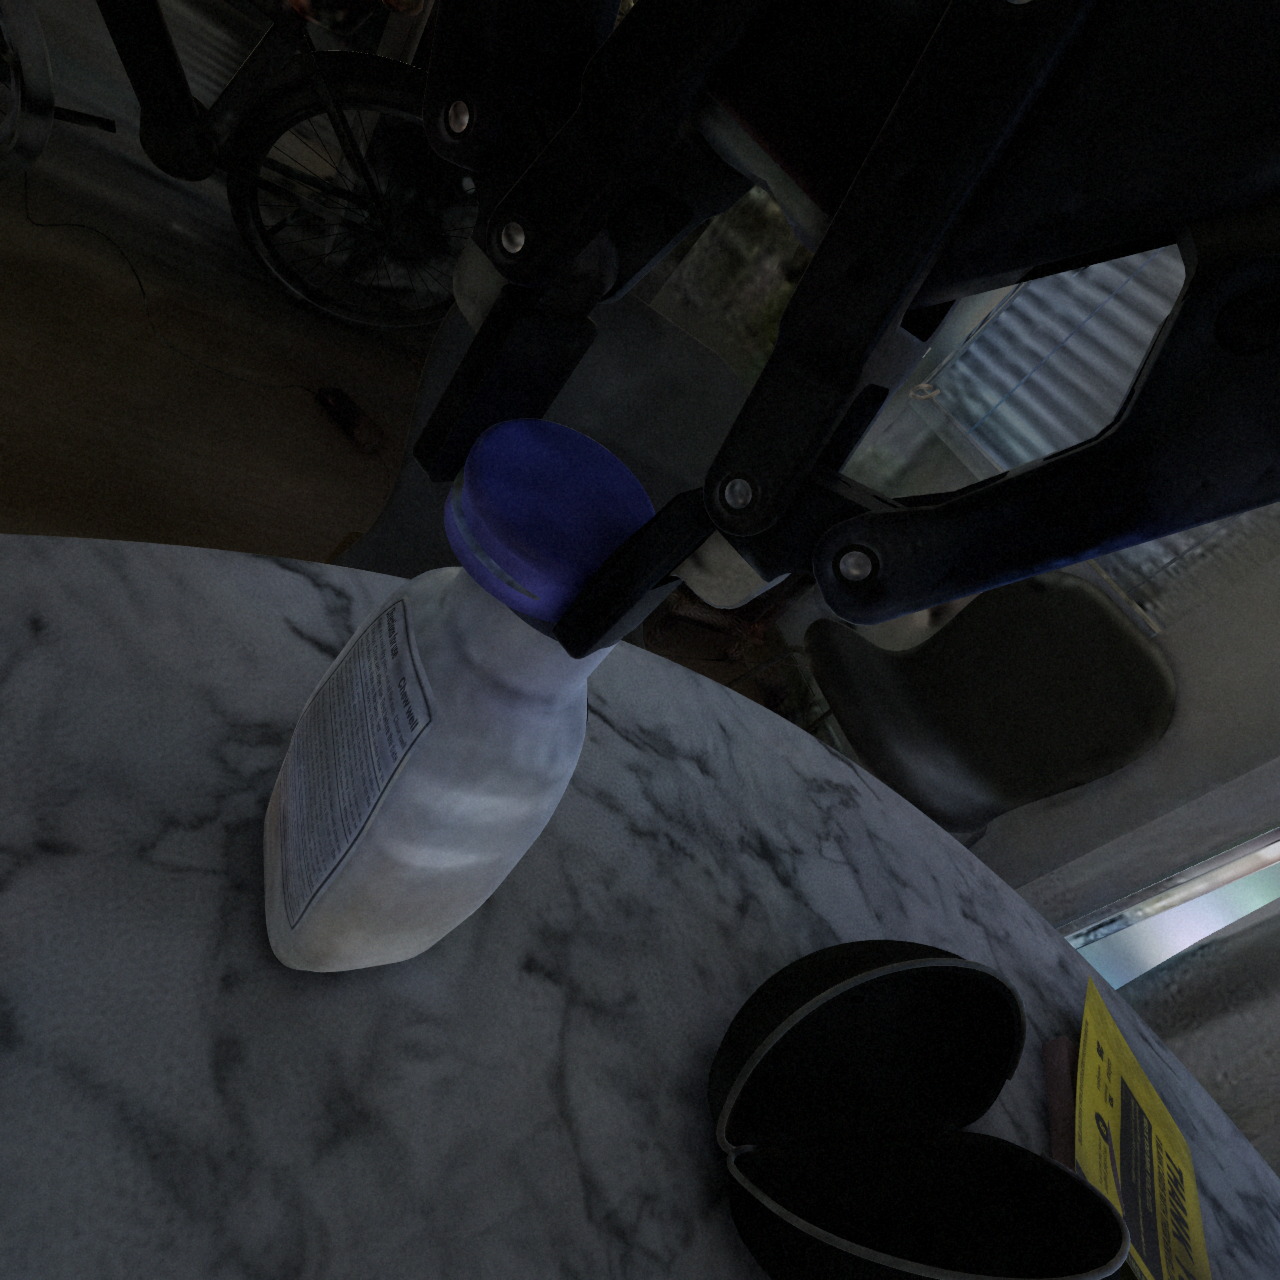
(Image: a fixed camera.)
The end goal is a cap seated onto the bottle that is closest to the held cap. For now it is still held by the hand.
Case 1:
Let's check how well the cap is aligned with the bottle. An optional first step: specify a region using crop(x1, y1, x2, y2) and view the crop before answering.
crop(310, 400, 690, 780)
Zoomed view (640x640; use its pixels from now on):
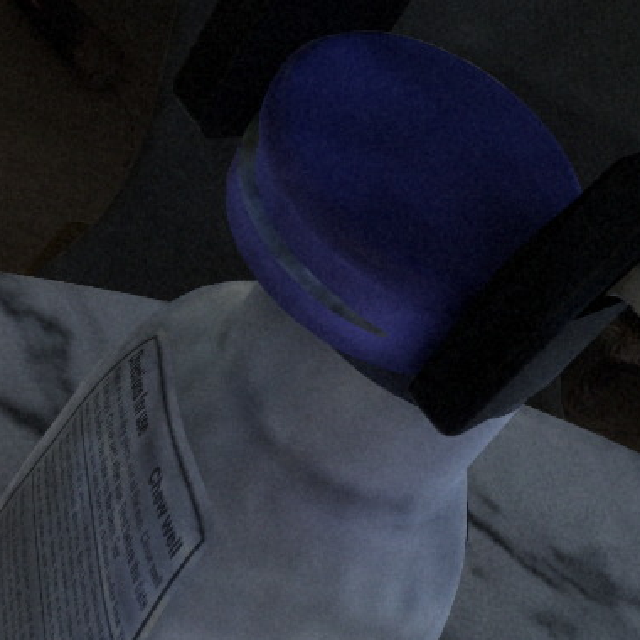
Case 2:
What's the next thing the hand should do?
Tilt the cap's rear end 10° further from the camera, pivoting on its bottom. Move the cap 7 mm to the right and 1 mm nearer to the camera. Then push it straight on.
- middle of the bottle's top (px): (416, 305)
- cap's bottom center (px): (387, 238)
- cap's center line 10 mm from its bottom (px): (424, 182)
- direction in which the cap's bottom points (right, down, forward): [-0.51, 0.54, 0.67]
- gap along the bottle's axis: 4 mm
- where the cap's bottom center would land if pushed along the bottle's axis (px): (368, 265)
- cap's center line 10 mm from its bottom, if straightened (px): (430, 177)
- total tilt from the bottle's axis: 10°
